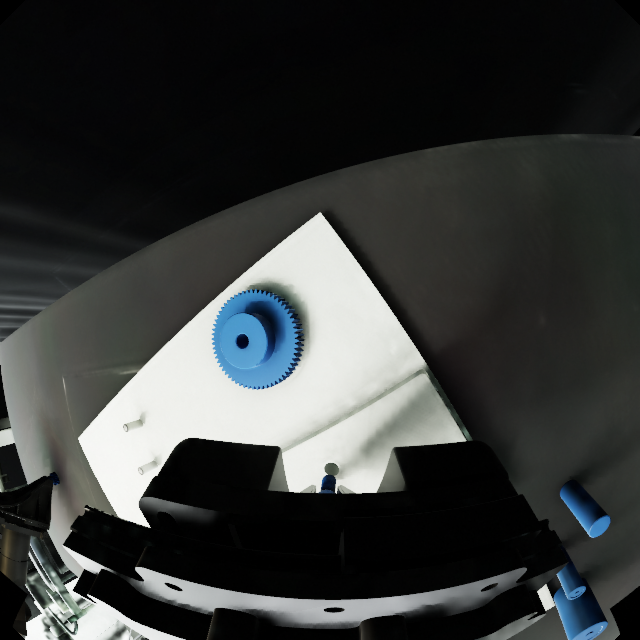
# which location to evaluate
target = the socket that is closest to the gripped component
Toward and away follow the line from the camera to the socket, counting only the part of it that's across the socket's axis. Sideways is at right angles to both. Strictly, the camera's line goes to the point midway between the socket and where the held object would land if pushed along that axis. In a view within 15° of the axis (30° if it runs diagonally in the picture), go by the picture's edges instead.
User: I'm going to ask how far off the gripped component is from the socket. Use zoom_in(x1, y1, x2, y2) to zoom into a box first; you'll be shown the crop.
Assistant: zoom_in(290, 440, 390, 540)
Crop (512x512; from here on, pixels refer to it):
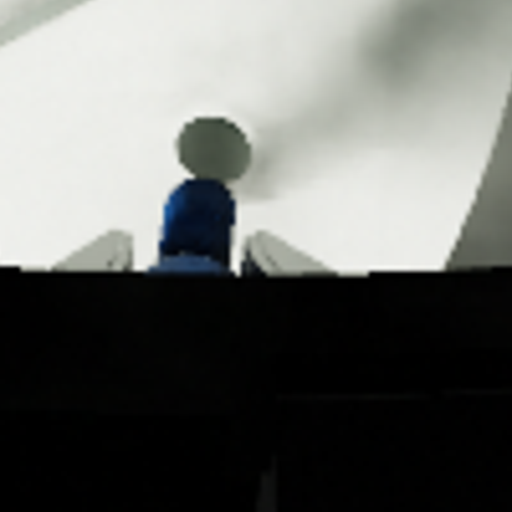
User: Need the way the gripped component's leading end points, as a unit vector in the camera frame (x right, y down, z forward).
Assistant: [0.08, -0.01, 1.00]
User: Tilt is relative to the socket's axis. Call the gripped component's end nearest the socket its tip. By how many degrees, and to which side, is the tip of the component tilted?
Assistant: 12° to the left
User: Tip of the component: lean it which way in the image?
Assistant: Right
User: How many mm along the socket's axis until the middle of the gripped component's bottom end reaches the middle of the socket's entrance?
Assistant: 3.5 mm
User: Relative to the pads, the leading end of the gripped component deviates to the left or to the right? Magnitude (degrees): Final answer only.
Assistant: 4 deg right
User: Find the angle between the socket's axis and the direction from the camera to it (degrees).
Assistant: 31
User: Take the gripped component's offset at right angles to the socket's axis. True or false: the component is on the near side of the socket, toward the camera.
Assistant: False
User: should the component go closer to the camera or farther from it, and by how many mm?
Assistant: closer to the camera, 5.3 mm
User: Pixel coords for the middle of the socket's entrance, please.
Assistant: (213, 150)
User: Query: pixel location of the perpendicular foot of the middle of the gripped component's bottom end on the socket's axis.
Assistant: (205, 163)
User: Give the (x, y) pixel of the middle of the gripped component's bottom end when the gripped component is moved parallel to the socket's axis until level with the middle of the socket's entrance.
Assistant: (208, 190)
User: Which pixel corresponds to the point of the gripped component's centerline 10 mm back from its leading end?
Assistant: (195, 250)
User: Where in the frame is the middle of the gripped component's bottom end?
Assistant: (200, 204)
